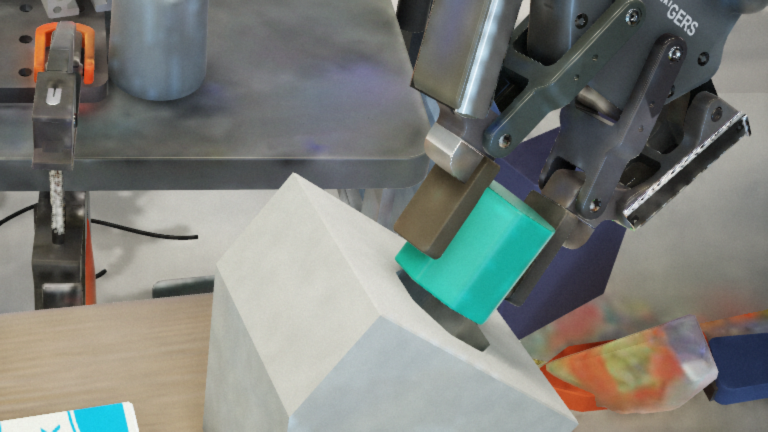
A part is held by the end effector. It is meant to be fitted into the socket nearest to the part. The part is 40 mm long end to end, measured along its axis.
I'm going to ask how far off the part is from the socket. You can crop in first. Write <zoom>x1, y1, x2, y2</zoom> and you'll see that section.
<zoom>310, 150, 540, 380</zoom>
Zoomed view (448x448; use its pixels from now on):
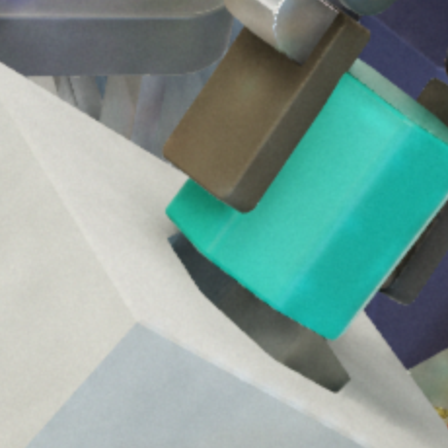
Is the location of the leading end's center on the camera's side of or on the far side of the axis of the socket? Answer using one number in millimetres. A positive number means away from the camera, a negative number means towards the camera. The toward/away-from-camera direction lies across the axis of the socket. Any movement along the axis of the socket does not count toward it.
1.0
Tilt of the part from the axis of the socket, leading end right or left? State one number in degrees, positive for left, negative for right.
-5
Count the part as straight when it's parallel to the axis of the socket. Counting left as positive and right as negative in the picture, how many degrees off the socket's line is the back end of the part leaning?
5°
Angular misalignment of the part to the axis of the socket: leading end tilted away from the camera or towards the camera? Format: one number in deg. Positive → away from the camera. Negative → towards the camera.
-4
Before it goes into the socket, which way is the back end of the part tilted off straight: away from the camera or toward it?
The back end is tilted 4° away from the camera.
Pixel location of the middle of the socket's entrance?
(260, 309)
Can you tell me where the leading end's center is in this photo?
(253, 273)
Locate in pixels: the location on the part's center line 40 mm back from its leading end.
(391, 91)
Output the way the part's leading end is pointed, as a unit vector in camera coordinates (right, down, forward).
[-0.59, 0.80, 0.13]
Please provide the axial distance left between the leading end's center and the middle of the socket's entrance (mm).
3.8 mm
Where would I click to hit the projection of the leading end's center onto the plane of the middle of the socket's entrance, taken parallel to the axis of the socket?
(239, 289)
